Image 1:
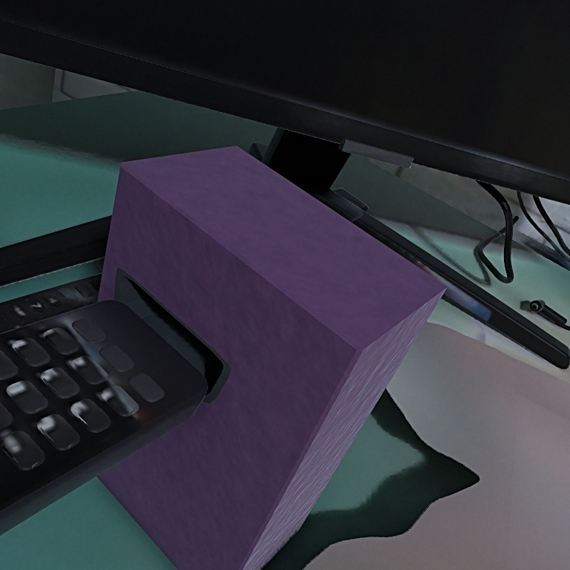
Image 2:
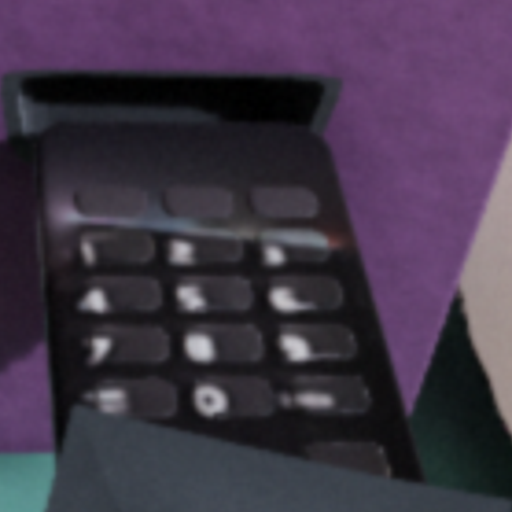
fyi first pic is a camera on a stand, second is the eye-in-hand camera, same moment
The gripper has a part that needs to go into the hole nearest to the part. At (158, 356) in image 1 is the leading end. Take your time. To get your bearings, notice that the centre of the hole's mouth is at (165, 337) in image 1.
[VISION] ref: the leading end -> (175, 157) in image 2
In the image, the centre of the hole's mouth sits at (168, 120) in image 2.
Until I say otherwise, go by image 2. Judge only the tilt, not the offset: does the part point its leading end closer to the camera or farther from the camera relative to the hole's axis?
farther
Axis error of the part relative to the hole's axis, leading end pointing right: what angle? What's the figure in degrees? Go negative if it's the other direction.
-2
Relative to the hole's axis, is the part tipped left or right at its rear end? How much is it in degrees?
right, 2 deg
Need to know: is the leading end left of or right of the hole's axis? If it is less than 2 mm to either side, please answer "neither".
neither
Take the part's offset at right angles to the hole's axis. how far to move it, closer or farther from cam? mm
closer, 6.0 mm
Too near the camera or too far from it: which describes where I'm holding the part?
Too far from it.
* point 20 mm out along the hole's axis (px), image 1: (111, 362)
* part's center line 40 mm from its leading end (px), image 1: (42, 409)
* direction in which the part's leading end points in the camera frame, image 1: [0.57, -0.24, 0.79]
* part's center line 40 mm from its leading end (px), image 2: (209, 351)
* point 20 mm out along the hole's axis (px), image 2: (180, 216)
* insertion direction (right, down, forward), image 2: [-0.09, -0.70, 0.71]
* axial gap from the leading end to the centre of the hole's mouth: 2.4 mm
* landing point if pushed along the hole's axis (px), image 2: (174, 146)
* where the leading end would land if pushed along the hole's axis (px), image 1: (164, 353)
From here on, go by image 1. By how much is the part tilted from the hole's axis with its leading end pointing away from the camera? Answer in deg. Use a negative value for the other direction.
4
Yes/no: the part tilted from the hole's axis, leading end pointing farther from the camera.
yes
